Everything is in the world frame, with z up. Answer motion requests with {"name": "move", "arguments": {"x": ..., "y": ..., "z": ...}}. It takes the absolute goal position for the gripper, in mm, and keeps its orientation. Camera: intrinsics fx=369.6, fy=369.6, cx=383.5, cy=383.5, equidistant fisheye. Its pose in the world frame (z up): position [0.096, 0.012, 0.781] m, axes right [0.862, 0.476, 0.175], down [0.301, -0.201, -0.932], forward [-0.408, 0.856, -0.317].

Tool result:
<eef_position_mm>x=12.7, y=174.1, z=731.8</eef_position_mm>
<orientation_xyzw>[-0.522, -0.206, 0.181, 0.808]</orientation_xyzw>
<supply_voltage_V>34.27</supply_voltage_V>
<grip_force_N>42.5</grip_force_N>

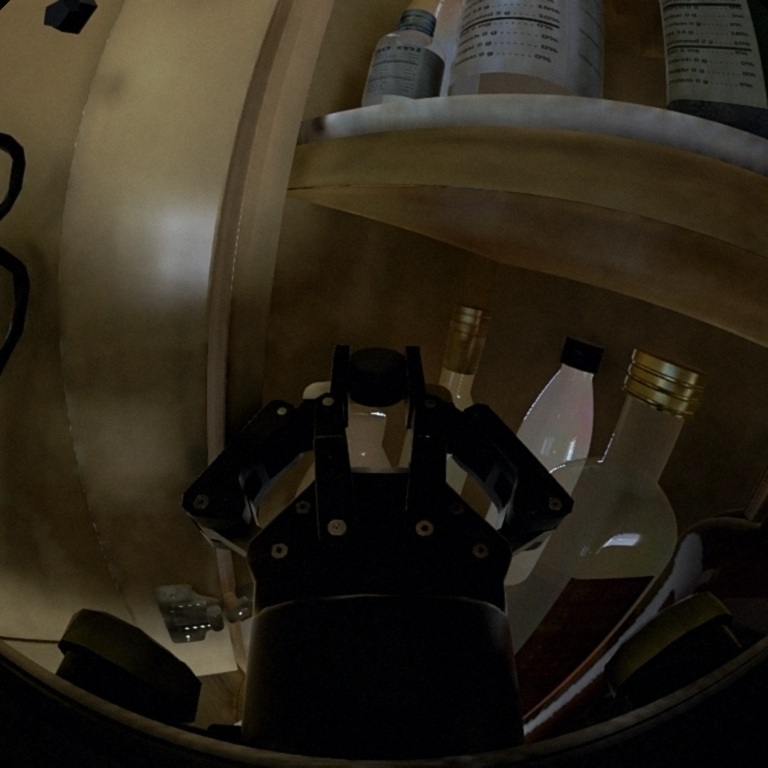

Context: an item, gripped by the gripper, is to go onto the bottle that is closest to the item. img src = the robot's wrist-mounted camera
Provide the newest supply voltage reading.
34.27 V
